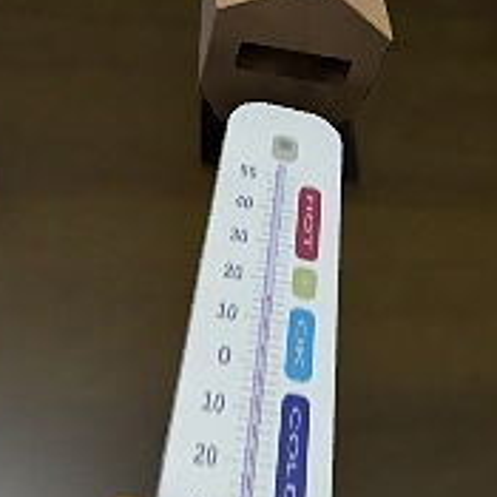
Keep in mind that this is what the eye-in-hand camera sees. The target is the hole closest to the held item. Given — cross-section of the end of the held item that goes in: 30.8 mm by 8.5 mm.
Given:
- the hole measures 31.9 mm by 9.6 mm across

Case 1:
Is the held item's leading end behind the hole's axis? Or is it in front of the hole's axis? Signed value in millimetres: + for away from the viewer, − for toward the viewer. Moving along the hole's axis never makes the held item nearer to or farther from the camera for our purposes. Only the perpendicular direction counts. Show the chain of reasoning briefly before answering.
Leading end at x=285, y=118, hole at x=293, y=64
Gap along the axis ≈ 13.1 mm
Pushed straight in, it lands at x=282, y=86
Its miss has a component of 20.9 px away from the viewer
Scale that way ≈ 2.72 px/mm
Offset = 20.9 / 2.72 = 7.7 mm
Answer: 7.7
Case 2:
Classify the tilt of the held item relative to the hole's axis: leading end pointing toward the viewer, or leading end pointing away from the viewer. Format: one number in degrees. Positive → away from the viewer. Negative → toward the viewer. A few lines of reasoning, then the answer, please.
If it were straight, the held item would be seen about 44° from end-on
It's seen about 42° from end-on
Its tail end leans 44 - 42 = 2° toward the viewer, so its leading end points away from the viewer
Answer: 2
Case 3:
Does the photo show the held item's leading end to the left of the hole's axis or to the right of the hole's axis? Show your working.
Leading end at x=285, y=118, hole at x=293, y=64
Gap along the axis ≈ 13.1 mm
Pushed straight in, it lands at x=282, y=86
Its miss has a component of 12.2 px to the left
Scale that way ≈ 3.55 px/mm
Offset = 12.2 / 3.55 = 3.4 mm
Answer: left
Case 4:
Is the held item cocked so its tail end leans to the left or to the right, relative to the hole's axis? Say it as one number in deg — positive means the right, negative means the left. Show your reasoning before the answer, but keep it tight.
Leading end at x=285, y=118
50 mm back along its center line: x=269, y=266
If it were straight, that would be at x=296, y=270
The difference has a component of 26.7 px to the left
At about 4.39 px/mm, that's 26.7 / 4.39 = 6.1 mm
Its tail end leans asin(6.1 / 50) = 7° that way, so its leading end points to the right
Answer: -7
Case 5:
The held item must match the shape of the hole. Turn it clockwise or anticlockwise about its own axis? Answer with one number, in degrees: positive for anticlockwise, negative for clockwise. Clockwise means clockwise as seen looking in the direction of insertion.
-1
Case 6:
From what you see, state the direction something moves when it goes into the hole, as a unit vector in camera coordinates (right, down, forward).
[-0.04, -0.75, 0.66]
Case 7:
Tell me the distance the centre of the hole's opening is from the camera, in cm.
20.4 cm
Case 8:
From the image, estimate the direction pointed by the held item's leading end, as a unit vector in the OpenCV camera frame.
[0.08, -0.73, 0.68]
